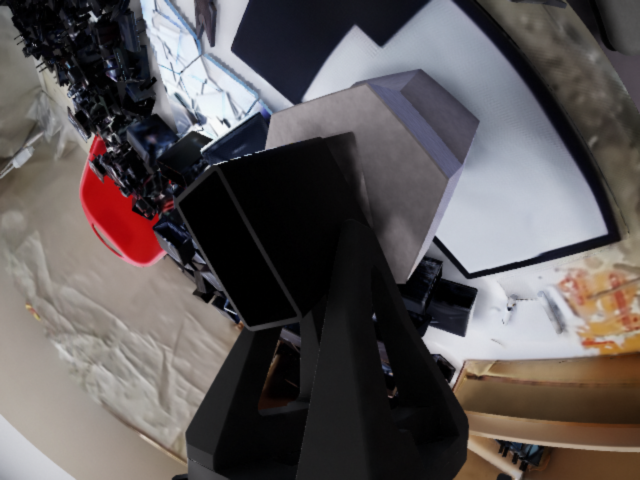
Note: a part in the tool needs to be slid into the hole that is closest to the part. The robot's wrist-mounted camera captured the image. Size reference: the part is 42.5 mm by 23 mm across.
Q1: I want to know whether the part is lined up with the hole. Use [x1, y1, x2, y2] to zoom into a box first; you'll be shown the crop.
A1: [190, 60, 410, 280]
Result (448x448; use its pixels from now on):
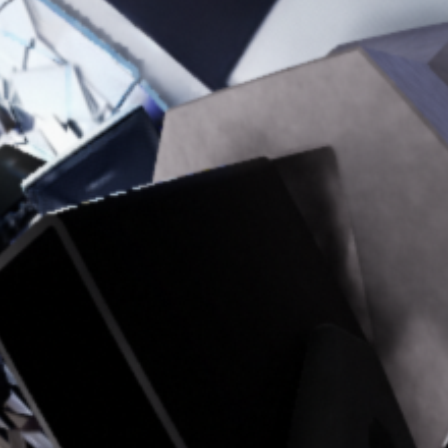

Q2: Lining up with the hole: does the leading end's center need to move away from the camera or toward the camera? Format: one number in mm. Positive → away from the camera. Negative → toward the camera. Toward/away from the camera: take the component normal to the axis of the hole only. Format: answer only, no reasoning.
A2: -3

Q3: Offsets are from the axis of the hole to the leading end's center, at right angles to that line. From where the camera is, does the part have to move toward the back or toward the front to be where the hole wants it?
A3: front

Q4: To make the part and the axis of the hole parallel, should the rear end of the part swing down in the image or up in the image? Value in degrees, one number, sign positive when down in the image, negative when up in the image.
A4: -4

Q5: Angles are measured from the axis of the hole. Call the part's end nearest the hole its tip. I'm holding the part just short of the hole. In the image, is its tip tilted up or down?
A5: Up

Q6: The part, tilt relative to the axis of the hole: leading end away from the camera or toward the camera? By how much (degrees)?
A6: 0°

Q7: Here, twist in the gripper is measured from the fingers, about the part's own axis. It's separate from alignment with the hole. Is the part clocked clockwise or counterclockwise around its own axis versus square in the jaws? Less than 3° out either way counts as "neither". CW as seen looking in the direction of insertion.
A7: counterclockwise

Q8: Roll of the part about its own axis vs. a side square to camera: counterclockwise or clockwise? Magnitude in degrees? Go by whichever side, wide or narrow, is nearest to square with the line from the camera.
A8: clockwise, 3°

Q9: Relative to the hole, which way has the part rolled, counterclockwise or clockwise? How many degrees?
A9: counterclockwise, 16°

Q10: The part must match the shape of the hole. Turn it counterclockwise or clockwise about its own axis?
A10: clockwise

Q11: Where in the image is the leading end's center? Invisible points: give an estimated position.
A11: x=277, y=283

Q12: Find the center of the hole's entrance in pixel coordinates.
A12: x=297, y=273

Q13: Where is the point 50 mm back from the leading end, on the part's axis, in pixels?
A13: x=91, y=397

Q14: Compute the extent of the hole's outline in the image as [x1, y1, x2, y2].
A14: [214, 138, 382, 389]

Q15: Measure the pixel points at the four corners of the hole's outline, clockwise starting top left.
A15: x=214, y=168, x=331, y=138, x=382, y=384, x=266, y=389

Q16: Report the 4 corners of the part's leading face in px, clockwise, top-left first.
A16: x=179, y=209, x=269, y=150, x=383, y=365, x=284, y=402

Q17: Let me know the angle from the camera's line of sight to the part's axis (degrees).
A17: 32°

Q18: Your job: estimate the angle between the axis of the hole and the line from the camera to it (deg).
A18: 31°

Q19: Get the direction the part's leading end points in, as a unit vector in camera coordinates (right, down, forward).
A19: [0.48, -0.38, 0.79]

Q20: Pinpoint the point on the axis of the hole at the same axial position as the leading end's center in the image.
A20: x=289, y=276

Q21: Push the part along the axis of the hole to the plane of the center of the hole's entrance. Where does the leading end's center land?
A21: x=285, y=279
